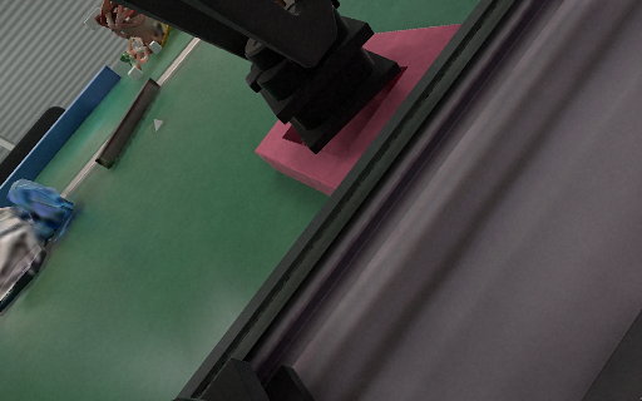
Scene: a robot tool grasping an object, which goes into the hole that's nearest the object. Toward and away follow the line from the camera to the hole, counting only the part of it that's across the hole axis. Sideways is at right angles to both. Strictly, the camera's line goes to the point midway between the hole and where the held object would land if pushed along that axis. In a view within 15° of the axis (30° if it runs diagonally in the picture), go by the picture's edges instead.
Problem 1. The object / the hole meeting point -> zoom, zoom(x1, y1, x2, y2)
zoom(210, 0, 500, 290)
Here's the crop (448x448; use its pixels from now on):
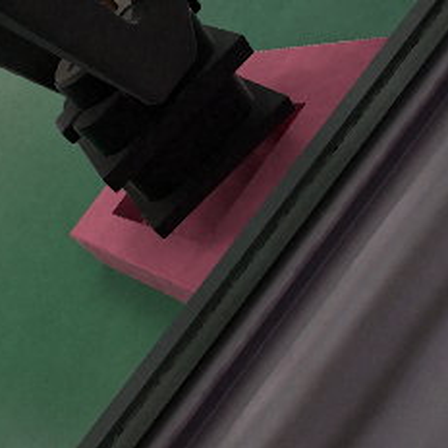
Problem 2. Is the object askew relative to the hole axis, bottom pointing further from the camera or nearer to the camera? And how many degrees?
Nearer, 1.9 degrees
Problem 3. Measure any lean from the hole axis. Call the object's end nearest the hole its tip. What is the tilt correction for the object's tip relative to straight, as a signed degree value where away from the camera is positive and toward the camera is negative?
+1.9°
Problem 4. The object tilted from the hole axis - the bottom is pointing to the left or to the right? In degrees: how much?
Right, 1.4 degrees
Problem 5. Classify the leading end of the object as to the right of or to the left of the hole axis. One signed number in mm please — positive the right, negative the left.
1.7
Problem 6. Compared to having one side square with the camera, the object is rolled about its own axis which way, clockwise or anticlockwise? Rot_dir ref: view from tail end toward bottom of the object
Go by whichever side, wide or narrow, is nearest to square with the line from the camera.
Anticlockwise
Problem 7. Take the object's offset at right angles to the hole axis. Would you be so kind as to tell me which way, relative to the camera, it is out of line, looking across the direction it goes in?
Toward the camera
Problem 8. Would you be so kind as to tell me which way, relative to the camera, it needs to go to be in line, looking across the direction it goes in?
Away from the camera
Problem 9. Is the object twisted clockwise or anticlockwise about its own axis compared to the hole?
Clockwise
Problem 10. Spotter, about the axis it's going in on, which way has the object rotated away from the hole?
Clockwise
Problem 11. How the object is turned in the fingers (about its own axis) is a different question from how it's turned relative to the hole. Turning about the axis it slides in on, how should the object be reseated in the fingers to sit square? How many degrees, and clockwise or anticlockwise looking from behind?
17.7 degrees anticlockwise
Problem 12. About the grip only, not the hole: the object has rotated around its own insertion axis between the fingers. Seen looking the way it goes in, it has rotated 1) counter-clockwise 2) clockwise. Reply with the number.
2
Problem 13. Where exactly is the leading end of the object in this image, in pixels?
(194, 148)
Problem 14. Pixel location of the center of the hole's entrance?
(198, 164)
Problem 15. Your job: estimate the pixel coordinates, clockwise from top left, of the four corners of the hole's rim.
(193, 103), (306, 103), (204, 244), (111, 213)
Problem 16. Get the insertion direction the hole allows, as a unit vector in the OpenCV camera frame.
[0.59, 0.51, 0.62]
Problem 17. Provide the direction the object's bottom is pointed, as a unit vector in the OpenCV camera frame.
[0.62, 0.51, 0.59]
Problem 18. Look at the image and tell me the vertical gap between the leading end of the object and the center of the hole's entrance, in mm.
6.2 mm
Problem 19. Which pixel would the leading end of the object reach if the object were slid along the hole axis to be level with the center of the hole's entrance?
(207, 165)
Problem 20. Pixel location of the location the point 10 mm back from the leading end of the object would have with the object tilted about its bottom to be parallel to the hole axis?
(171, 120)
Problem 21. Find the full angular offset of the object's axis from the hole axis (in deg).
2.4 degrees
